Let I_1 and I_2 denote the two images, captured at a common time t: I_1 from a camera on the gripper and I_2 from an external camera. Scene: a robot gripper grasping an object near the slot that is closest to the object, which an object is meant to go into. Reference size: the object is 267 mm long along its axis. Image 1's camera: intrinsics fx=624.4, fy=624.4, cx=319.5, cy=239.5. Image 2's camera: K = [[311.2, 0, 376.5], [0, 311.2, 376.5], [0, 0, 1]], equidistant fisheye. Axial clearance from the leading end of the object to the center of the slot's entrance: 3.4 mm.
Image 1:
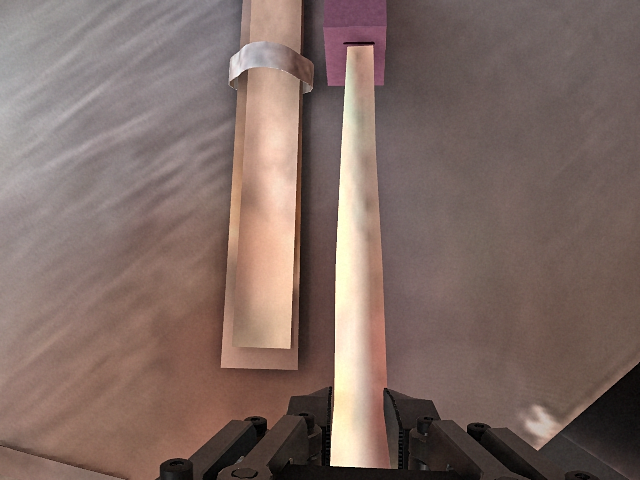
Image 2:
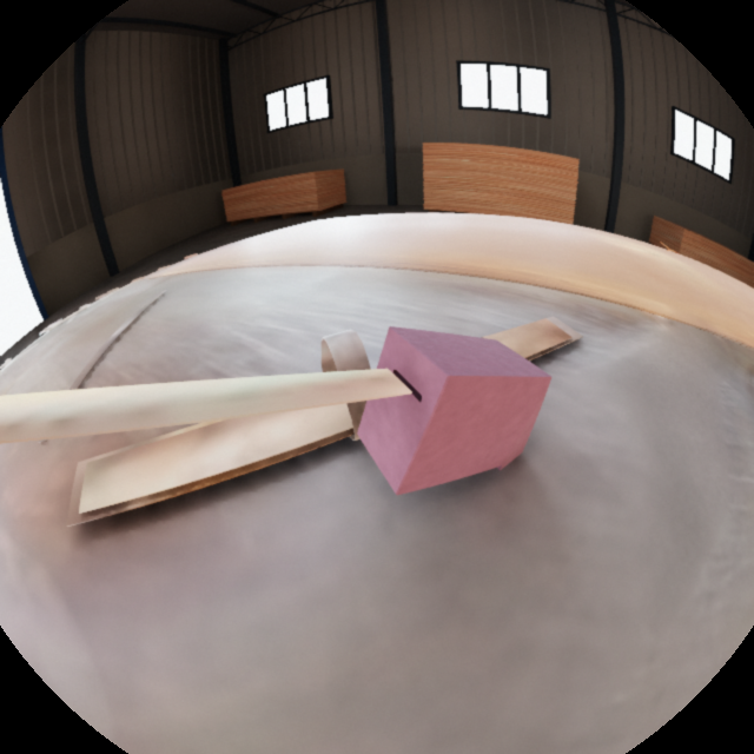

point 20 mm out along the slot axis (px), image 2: (337, 384)

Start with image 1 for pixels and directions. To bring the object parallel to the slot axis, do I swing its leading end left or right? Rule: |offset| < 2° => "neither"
neither
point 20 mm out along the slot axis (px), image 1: (358, 76)

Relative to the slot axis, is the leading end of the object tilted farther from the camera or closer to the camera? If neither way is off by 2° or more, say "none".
closer

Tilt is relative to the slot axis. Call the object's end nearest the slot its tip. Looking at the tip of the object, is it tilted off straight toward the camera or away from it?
Toward
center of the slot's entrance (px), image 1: (358, 43)

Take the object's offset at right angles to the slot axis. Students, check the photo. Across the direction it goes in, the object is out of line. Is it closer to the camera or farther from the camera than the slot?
Closer

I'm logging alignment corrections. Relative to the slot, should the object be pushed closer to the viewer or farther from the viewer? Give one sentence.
It should be pushed farther from the viewer.
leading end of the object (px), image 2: (399, 380)

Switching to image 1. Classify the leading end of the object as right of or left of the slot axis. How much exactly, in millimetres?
right, 0.7 mm
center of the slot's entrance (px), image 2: (406, 383)
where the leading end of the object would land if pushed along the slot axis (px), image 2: (410, 380)
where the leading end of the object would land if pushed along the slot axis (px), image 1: (360, 40)
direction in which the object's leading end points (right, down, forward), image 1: [0.03, -0.93, 0.35]
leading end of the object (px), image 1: (360, 46)
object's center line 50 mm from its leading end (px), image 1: (359, 140)
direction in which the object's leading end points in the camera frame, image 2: [0.88, -0.08, 0.47]

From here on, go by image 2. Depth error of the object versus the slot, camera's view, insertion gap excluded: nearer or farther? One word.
nearer

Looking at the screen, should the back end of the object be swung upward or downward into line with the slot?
upward

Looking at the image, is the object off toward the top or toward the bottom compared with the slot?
It's off toward the top of the image.

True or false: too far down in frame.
False
